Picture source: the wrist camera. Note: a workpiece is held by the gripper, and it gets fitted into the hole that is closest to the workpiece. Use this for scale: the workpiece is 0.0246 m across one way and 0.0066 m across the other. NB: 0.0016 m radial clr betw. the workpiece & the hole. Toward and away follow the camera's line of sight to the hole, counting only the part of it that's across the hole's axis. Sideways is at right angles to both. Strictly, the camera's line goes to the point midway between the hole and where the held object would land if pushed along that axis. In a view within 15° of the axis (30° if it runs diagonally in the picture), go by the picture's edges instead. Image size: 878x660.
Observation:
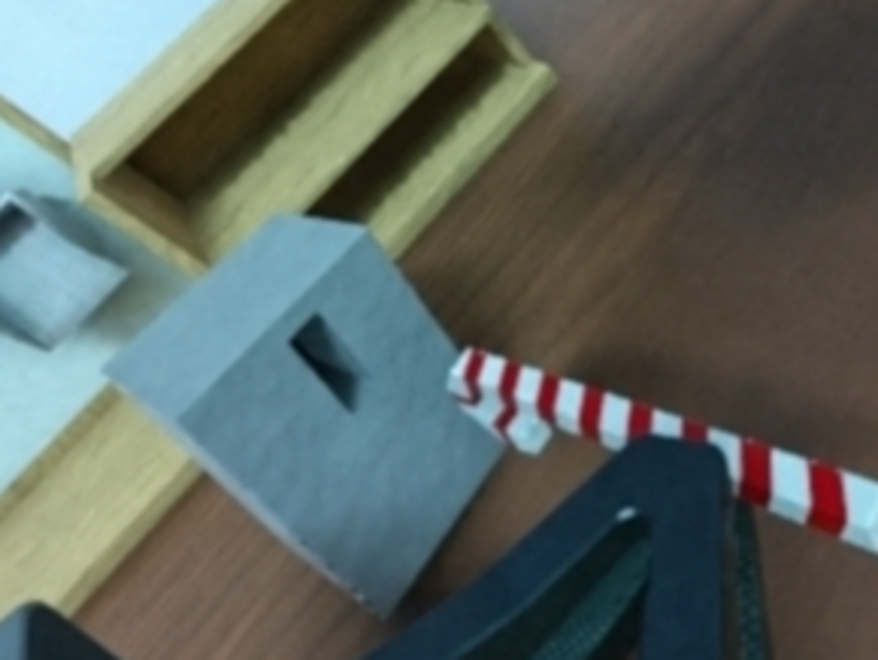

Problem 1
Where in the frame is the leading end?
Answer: (463, 386)

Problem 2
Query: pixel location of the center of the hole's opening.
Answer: (334, 364)

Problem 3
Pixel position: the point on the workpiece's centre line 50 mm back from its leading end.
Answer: (633, 452)

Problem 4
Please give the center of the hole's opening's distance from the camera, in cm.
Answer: 20.4 cm

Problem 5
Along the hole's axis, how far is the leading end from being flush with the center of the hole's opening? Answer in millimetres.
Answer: 33.0 mm

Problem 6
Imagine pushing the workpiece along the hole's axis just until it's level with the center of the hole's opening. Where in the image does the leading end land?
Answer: (381, 357)

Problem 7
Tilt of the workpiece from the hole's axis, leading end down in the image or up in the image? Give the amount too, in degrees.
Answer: up, 1°

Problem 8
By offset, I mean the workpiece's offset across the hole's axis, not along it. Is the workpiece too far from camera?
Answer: Yes

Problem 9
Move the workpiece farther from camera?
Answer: No

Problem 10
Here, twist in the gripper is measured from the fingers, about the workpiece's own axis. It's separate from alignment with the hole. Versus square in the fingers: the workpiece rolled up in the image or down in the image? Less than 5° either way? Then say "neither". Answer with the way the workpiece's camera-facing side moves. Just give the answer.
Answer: neither

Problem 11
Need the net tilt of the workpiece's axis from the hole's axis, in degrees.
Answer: 1°
